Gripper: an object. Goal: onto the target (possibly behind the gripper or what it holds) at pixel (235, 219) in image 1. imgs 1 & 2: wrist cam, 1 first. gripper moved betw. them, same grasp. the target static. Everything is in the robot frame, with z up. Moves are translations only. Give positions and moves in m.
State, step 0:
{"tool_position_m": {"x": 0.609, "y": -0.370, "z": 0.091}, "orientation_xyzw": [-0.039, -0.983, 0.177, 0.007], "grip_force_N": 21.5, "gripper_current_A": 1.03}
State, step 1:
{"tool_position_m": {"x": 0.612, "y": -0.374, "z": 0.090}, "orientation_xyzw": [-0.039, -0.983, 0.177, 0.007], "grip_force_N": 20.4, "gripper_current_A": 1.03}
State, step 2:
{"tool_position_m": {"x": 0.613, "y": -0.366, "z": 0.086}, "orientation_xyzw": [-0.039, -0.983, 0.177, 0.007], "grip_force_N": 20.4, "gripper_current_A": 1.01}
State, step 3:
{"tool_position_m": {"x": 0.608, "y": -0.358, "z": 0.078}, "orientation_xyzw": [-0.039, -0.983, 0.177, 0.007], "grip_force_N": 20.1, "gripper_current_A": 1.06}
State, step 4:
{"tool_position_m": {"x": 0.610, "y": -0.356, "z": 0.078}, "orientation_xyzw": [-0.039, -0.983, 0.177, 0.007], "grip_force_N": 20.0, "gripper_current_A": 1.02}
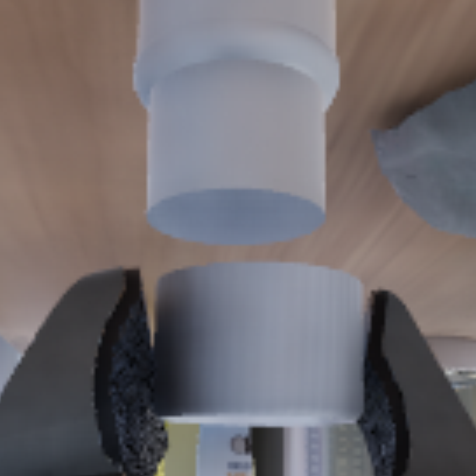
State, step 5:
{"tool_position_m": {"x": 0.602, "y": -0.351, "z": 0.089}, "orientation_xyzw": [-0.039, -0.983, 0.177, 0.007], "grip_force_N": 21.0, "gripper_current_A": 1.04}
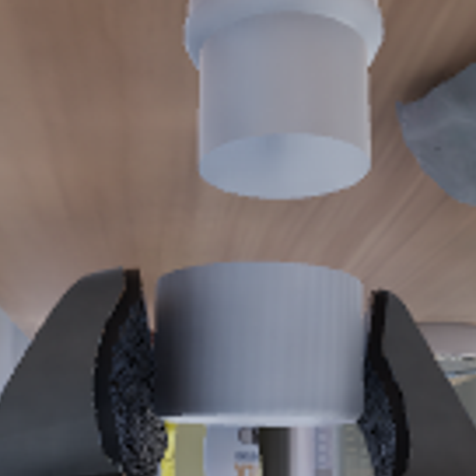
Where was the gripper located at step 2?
{"x": 0.613, "y": -0.366, "z": 0.086}

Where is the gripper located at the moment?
{"x": 0.602, "y": -0.351, "z": 0.089}
